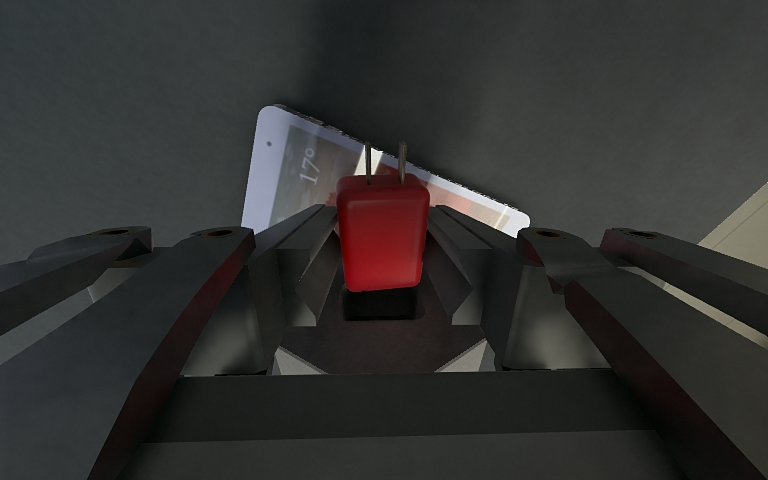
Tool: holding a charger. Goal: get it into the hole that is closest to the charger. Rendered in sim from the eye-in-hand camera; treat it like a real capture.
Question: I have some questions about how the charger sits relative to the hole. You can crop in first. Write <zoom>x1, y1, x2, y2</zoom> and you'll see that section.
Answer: <zoom>250, 70, 550, 370</zoom>
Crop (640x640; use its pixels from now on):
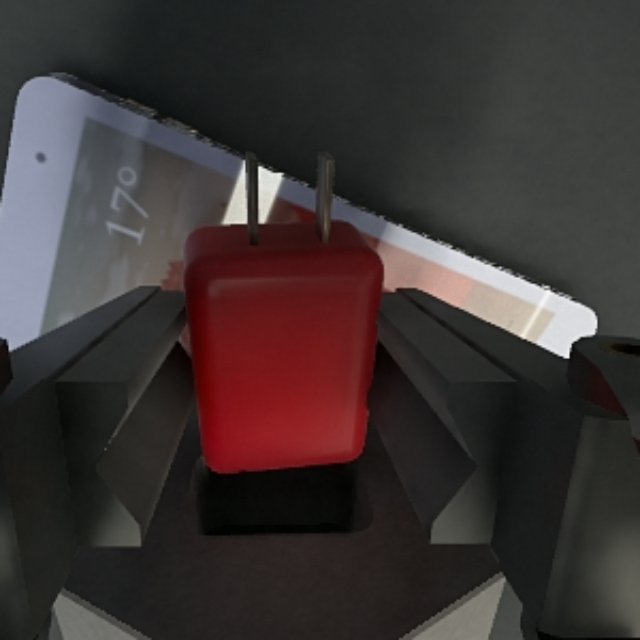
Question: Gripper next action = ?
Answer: Tilt the charger's tail end 7 degrees away from the camera, pivoting on its leading end. Twist it 6 degrees clockwise, as seen from its tail end. Shift the charger 12 mm toward the camera. Then push it straight in.
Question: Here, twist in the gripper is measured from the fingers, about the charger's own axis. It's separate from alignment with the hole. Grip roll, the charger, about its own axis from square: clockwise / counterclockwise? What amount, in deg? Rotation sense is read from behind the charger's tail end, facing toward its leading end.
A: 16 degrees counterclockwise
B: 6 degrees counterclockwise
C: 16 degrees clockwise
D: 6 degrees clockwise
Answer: B
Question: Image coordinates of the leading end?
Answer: [279, 440]
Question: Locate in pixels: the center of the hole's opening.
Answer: [277, 488]
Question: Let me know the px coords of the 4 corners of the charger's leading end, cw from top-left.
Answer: [207, 417], [339, 406], [360, 465], [208, 480]
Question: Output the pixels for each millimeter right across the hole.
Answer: 4.6
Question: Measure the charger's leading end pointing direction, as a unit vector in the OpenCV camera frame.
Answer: [0.00, 0.83, 0.56]
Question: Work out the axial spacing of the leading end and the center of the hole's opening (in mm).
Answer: 4 mm
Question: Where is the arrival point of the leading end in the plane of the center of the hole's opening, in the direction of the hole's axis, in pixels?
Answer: [279, 453]
